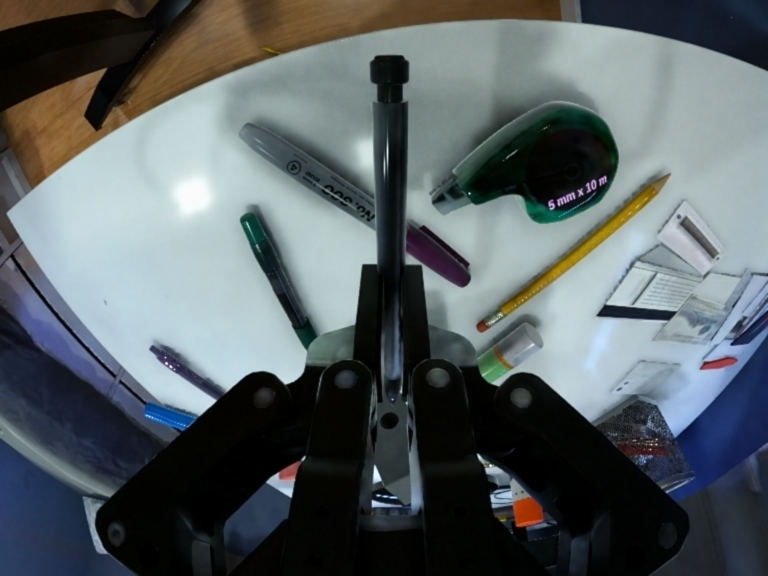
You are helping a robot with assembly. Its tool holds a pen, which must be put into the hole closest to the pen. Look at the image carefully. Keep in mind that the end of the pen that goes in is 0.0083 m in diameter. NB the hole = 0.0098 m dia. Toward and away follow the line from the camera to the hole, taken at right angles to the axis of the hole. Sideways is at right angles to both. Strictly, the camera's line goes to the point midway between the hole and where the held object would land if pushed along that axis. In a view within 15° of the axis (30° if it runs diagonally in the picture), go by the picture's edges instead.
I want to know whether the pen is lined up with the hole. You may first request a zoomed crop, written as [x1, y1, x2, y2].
[330, 360, 430, 460]
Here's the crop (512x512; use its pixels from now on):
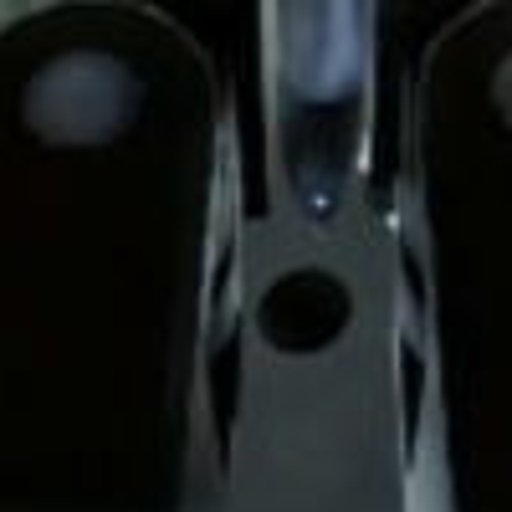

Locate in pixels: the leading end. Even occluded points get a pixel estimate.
(321, 226)

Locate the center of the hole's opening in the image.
(304, 310)

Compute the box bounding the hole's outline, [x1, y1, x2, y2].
[256, 267, 351, 355]

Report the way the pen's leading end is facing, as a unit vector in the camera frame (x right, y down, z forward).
[0.02, 0.75, 0.67]

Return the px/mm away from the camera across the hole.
8.6

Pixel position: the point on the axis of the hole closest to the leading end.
(275, 264)

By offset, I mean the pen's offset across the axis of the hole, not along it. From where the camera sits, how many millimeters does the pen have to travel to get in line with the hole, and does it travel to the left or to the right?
6 mm, to the left

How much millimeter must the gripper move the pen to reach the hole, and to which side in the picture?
6 mm to the left

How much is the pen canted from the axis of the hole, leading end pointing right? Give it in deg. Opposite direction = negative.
-13

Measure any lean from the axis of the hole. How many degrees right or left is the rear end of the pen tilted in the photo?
13° right.

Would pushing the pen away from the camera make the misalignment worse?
Yes

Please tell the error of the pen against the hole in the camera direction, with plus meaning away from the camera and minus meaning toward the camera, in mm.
+1 mm

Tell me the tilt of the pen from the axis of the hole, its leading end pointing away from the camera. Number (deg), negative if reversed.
6

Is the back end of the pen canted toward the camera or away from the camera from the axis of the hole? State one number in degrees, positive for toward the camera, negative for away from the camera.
6
